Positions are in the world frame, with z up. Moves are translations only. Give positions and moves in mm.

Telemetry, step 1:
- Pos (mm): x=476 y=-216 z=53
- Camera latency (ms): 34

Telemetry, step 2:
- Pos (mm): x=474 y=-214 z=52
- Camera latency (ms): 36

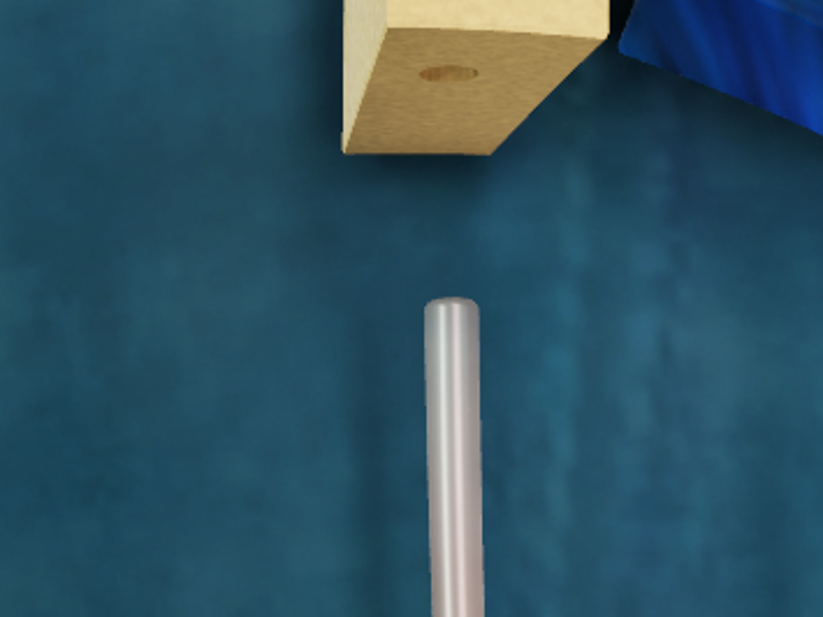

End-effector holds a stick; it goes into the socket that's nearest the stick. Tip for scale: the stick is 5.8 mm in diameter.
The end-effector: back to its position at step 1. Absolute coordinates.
x=476 y=-216 z=53
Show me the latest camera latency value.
36 ms
